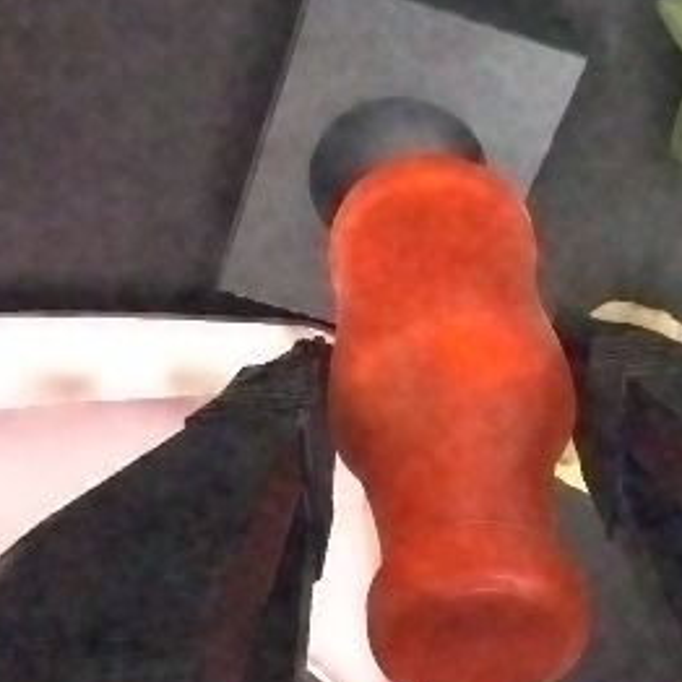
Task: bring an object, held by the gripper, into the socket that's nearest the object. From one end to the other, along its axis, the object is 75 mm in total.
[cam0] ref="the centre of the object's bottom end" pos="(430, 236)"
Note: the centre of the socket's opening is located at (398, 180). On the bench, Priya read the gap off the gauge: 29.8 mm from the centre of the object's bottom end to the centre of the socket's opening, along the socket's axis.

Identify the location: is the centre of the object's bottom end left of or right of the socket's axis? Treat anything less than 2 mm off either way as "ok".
Right
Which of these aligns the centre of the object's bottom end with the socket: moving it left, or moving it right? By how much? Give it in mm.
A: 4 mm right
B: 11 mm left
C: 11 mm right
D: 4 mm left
D
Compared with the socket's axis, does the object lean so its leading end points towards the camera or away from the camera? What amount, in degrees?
4° towards
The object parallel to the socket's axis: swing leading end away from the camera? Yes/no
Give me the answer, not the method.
Yes
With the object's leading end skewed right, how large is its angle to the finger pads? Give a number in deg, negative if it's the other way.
2
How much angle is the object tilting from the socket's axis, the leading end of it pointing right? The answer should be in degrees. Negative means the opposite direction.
-1
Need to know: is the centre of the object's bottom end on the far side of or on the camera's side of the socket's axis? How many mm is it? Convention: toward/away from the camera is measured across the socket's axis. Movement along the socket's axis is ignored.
4 mm to the camera's side
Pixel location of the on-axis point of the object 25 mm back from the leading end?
(443, 334)
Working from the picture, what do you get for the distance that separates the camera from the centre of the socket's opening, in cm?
19.5 cm
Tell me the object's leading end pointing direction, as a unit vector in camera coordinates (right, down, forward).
[-0.01, -0.53, 0.85]
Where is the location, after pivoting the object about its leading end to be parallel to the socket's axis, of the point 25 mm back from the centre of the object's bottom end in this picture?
(440, 324)
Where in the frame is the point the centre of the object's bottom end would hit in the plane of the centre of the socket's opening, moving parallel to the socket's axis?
(421, 158)
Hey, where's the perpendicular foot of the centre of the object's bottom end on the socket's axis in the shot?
(403, 260)
